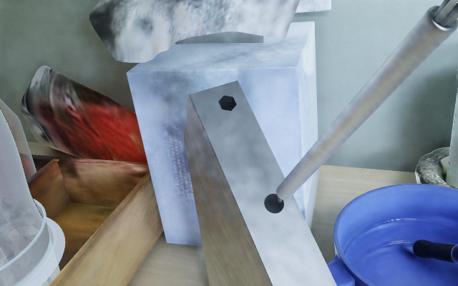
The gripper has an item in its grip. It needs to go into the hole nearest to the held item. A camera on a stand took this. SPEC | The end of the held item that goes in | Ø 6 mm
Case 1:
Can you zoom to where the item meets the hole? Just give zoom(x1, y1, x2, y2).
zoom(220, 140, 320, 240)
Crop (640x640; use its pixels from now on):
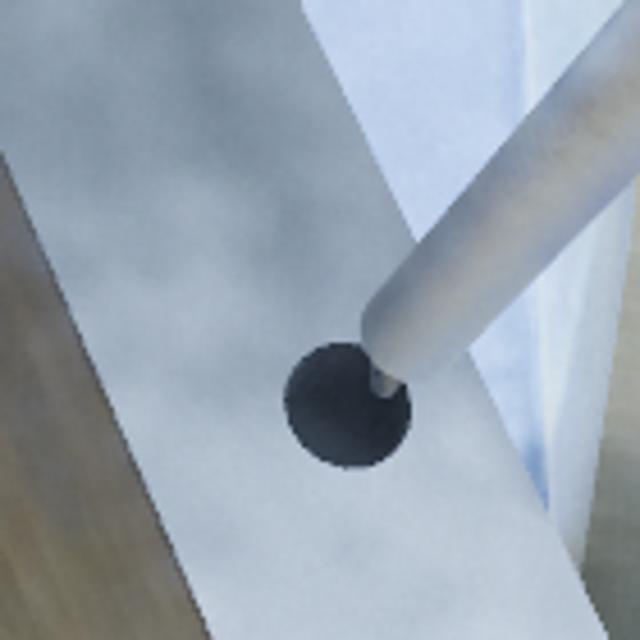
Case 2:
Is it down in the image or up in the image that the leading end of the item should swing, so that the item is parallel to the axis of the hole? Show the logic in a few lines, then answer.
Leading end at (381, 364)
30 mm back along its center line: (557, 171)
If it were straight, that would be at (529, 189)
The difference has a component of 19.1 px up in the image
At about 18.76 px/mm, that's 19.1 / 18.76 = 1.0 mm
Its rear end leans asin(1.0 / 30) = 2° that way, so its leading end points down in the image
Final answer: Up
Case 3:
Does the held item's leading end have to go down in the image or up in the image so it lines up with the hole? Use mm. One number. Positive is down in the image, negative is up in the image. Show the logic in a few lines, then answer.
Leading end at (381, 364), hole at (348, 405)
Gap along the axis ≈ 8.3 mm
Pushed straight in, it lands at (348, 403)
Its miss has a component of 2.2 px up in the image
Scale that way ≈ 15.58 px/mm
Offset = 2.2 / 15.58 = 0.1 mm
Final answer: 0.1
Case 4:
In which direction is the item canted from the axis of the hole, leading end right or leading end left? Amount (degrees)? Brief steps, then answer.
Leading end at (381, 364)
30 mm back along its center line: (557, 171)
If it were straight, that would be at (529, 189)
The difference has a component of 29.3 px right
At about 19.34 px/mm, that's 29.3 / 19.34 = 1.5 mm
Its rear end leans asin(1.5 / 30) = 3° that way, so its leading end points left
Final answer: Left, 3°
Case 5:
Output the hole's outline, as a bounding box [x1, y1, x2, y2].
[284, 342, 411, 468]
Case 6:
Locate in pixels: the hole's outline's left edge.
(283, 402)
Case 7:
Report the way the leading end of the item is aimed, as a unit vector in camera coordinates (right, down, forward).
[-0.19, 0.43, 0.88]
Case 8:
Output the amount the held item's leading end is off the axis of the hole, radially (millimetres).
0.1 mm
